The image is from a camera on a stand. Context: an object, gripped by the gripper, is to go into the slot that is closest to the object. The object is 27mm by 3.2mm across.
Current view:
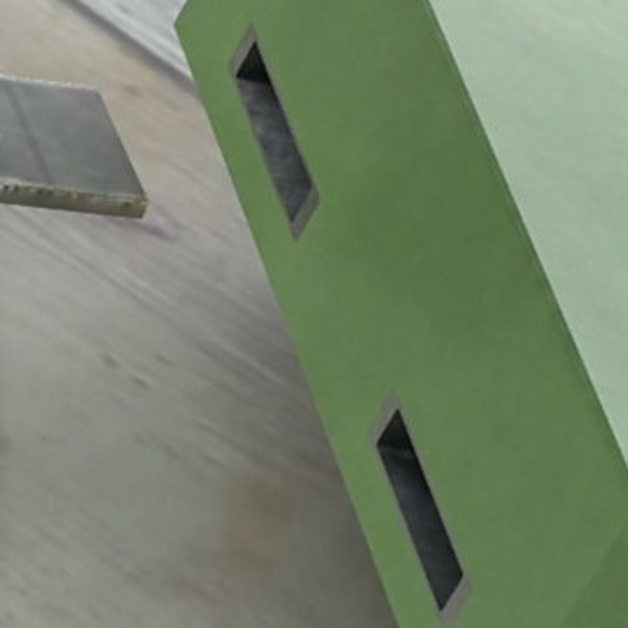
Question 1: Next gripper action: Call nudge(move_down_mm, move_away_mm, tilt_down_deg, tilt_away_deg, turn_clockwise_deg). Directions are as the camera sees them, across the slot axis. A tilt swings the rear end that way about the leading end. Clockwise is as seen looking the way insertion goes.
nudge(-6.7, -12.3, -3, -3, 6)
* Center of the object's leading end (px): (120, 152)
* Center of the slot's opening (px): (273, 130)
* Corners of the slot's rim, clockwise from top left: (255, 39), (312, 187), (291, 224), (234, 76)
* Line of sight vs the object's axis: 67°
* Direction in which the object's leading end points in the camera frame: [0.87, 0.08, 0.48]
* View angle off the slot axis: 63°
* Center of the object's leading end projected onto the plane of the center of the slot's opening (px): (223, 172)
